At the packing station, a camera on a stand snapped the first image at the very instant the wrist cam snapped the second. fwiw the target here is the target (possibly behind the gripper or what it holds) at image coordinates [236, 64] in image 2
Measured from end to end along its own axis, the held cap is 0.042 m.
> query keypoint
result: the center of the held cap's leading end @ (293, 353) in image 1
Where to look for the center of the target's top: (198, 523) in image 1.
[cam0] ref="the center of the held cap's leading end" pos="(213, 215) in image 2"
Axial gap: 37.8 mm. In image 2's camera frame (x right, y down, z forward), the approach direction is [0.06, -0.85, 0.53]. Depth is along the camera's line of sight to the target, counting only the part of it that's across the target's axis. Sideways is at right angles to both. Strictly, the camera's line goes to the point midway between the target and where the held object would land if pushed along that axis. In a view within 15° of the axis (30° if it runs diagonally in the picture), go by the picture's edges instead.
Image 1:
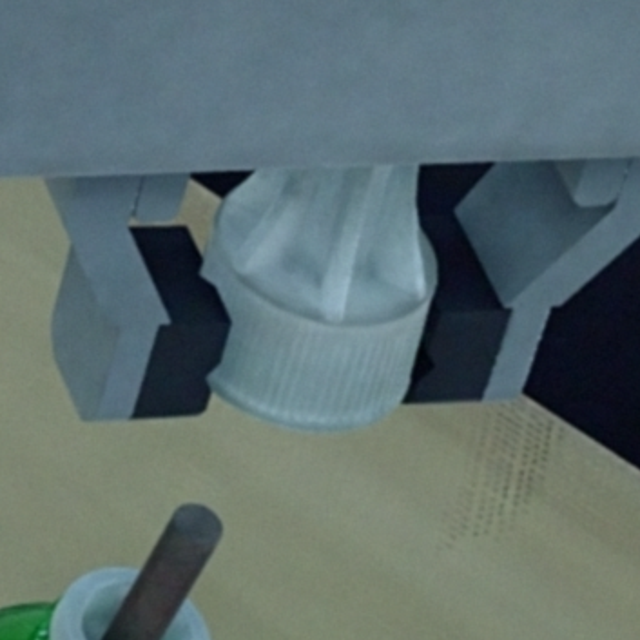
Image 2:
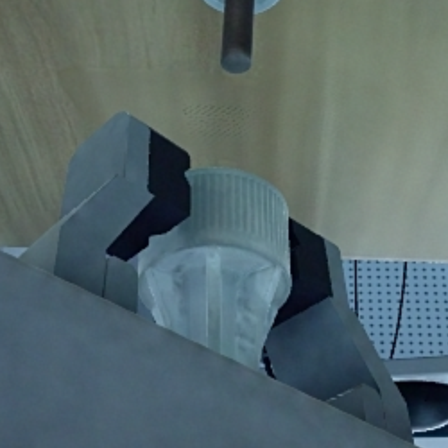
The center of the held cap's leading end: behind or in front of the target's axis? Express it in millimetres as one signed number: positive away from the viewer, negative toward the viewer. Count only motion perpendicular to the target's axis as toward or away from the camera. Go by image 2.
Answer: 0

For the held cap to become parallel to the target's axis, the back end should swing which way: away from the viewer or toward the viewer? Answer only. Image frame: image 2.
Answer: Away

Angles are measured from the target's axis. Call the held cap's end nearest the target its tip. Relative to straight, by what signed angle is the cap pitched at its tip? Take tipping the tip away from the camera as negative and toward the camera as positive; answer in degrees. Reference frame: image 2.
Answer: -10.6°

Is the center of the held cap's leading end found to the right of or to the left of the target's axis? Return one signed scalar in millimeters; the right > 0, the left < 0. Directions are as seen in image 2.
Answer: -3

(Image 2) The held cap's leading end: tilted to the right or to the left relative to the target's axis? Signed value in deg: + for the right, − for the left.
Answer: -3.6

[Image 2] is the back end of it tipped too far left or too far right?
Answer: right

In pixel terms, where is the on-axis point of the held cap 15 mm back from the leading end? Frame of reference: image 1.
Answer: (322, 261)

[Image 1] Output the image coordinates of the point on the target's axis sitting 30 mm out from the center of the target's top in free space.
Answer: (281, 380)

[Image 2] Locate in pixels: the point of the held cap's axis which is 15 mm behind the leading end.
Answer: (214, 279)

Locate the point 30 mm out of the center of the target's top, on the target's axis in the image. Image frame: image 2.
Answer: (229, 181)

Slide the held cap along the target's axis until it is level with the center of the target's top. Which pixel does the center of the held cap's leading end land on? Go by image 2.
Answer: (223, 64)

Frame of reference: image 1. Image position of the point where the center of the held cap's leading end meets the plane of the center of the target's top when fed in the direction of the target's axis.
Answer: (188, 535)

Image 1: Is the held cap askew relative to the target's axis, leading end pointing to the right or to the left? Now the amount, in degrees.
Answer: 9.8° right

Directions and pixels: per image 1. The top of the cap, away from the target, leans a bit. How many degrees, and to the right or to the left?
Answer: 9.8° to the left

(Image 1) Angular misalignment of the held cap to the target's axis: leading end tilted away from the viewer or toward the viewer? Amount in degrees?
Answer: 5.4° toward

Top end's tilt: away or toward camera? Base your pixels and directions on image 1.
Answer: away
